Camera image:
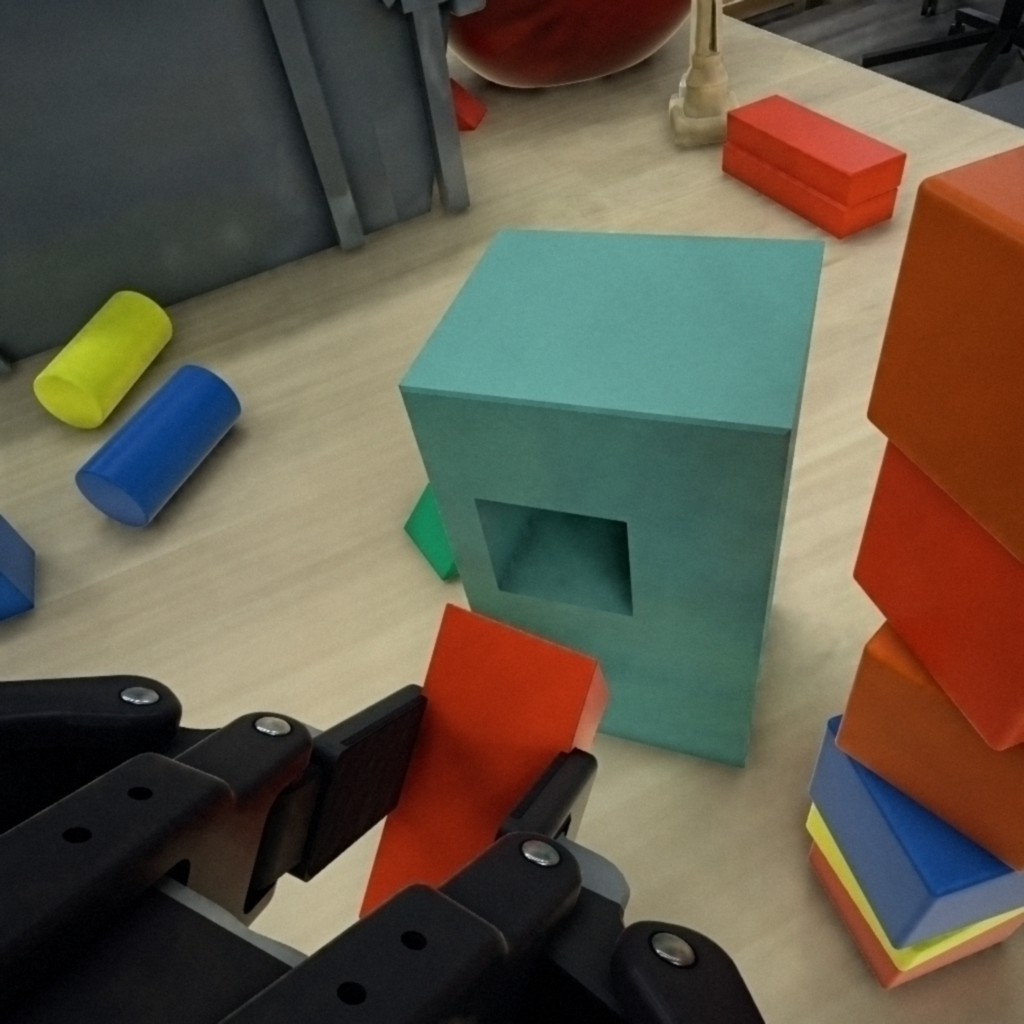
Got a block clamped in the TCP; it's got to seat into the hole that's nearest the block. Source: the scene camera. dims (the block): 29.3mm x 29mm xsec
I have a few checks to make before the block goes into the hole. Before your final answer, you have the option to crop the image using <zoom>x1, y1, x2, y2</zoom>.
<zoom>200, 350, 770, 920</zoom>
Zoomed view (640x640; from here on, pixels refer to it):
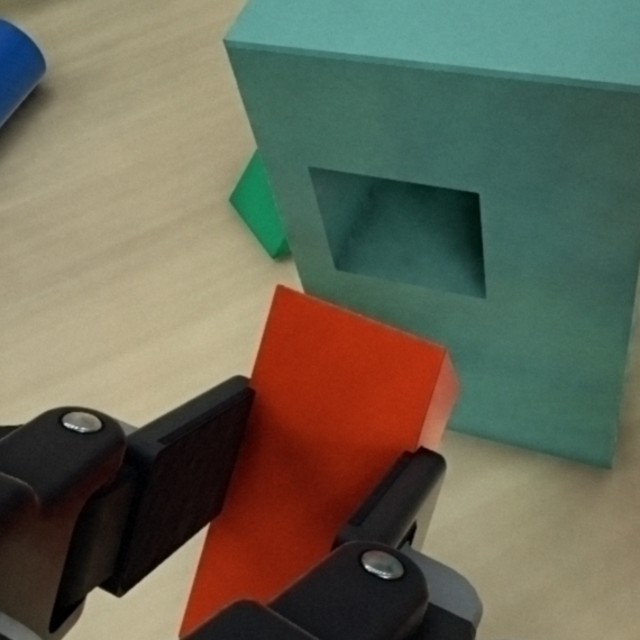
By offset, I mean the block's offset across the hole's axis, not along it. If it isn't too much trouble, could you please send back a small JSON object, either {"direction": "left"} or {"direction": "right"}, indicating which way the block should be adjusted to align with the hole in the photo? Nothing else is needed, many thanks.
{"direction": "left"}
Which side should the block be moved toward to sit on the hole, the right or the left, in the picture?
left
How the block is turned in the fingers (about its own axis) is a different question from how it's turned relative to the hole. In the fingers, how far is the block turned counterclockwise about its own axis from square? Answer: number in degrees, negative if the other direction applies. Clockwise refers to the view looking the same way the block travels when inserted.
+1
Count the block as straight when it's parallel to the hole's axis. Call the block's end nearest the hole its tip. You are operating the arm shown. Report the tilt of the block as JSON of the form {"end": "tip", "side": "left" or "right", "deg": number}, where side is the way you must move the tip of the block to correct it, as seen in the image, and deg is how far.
{"end": "tip", "side": "left", "deg": 2}
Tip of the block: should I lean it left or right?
Left.
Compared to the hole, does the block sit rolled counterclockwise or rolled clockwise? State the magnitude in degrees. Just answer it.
5° clockwise
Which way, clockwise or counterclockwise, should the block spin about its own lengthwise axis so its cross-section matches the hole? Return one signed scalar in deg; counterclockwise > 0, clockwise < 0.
+5
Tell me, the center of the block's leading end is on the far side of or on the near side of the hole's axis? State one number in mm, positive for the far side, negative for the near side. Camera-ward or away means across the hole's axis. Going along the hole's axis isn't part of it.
+3.3
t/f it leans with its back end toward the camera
false
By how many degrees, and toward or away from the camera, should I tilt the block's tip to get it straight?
19 degrees, away from the camera.
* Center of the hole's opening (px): [400, 235]
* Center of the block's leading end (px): [373, 337]
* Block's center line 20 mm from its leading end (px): [326, 449]
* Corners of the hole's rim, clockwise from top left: [307, 166], [479, 193], [486, 299], [335, 269]
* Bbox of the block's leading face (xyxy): [277, 282, 460, 386]
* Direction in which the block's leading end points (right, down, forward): [0.40, -0.86, 0.31]
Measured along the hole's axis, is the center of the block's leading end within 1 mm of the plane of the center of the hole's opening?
No
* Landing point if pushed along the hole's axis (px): [407, 249]
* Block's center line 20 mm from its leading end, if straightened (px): [334, 443]
